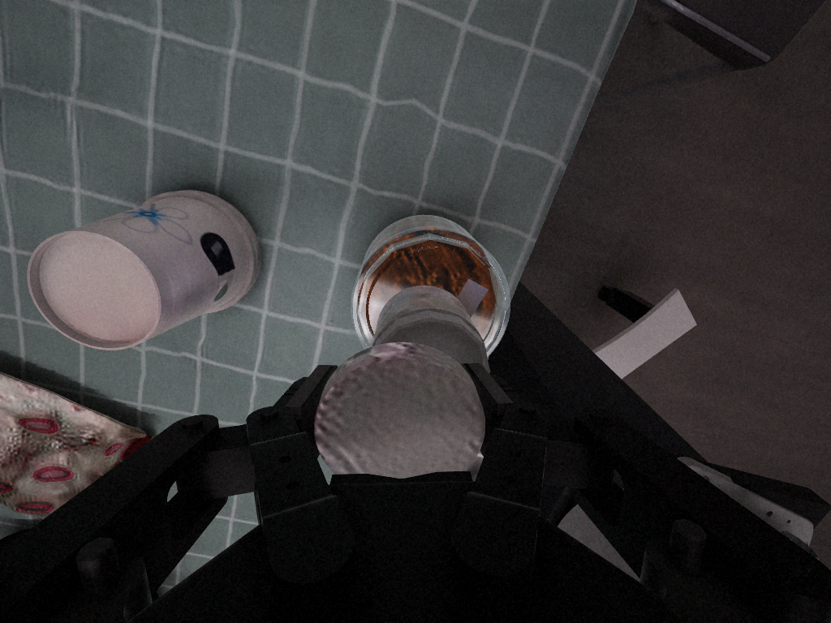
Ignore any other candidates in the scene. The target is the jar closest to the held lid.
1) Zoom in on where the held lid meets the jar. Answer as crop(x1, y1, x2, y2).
crop(200, 220, 500, 520)
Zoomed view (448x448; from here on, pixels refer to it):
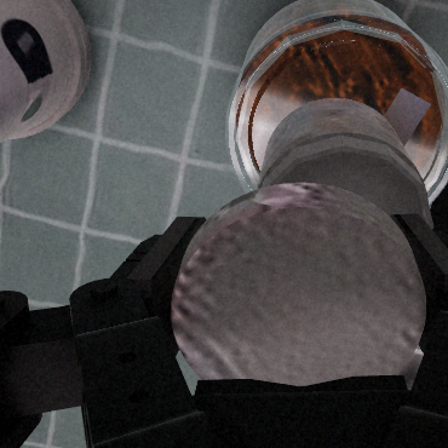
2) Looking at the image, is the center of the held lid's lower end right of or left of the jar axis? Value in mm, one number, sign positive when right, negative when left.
-12
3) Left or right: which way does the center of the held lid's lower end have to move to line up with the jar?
right
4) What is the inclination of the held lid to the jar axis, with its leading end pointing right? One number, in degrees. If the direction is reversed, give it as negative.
0
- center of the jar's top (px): (343, 229)
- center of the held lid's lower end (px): (299, 288)
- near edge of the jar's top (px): (338, 146)
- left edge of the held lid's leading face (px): (180, 299)
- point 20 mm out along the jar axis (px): (350, 271)
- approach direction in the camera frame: [-0.04, -0.35, 0.93]
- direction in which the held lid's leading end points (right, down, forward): [-0.04, -0.37, 0.93]
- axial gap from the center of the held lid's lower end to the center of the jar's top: 25 mm
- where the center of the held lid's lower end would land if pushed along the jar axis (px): (298, 233)
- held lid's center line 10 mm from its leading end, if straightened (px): (299, 316)
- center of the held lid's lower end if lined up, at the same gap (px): (352, 284)
